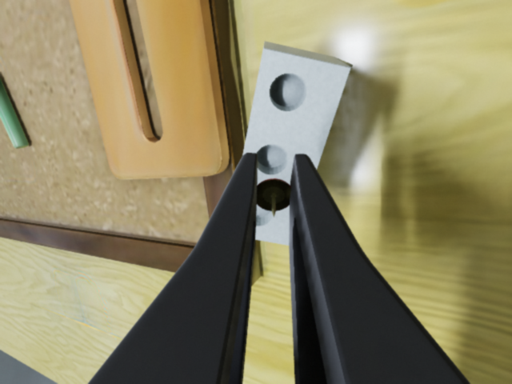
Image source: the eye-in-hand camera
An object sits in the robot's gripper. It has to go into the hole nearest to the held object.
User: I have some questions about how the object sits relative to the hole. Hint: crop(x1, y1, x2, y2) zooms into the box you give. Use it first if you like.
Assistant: crop(160, 50, 350, 240)
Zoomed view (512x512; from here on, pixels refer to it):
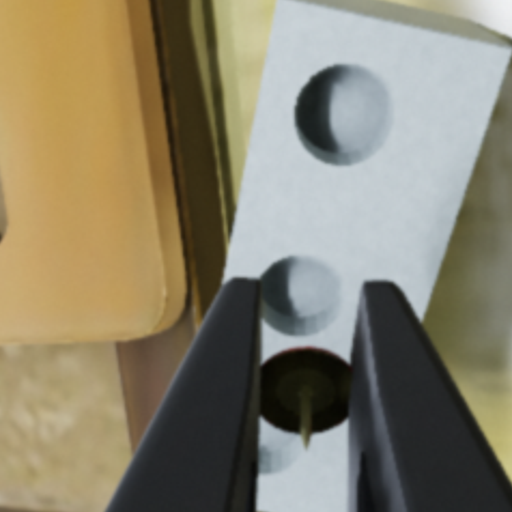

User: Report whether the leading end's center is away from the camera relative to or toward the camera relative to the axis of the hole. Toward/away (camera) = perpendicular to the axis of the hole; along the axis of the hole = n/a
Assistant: Toward

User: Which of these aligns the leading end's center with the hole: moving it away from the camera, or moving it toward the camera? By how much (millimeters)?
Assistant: Away, 5.8 mm

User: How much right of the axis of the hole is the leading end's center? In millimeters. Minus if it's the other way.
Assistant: 0.4

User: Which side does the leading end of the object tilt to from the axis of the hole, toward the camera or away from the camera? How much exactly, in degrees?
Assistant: Toward, 8 degrees

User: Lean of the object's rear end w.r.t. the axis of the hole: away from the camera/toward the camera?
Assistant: Away

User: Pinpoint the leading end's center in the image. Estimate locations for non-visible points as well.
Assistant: (305, 378)

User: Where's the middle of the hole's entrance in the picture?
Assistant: (299, 297)

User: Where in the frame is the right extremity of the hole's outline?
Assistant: (343, 295)

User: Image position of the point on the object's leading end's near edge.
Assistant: (303, 337)

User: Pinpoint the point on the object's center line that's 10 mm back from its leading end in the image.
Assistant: (306, 443)

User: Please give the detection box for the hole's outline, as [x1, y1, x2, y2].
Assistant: [255, 255, 343, 336]

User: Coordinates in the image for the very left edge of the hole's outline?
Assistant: (255, 298)

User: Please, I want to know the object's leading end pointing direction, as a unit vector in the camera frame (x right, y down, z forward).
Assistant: [0.04, -0.61, 0.79]

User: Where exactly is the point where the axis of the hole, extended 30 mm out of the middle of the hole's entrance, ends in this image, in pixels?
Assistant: (302, 408)

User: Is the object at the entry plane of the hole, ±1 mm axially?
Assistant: No

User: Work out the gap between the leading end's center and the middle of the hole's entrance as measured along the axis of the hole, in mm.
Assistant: 33.5 mm

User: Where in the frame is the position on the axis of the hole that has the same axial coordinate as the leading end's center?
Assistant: (302, 426)

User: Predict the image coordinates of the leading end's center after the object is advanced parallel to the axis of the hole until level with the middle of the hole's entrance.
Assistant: (301, 258)
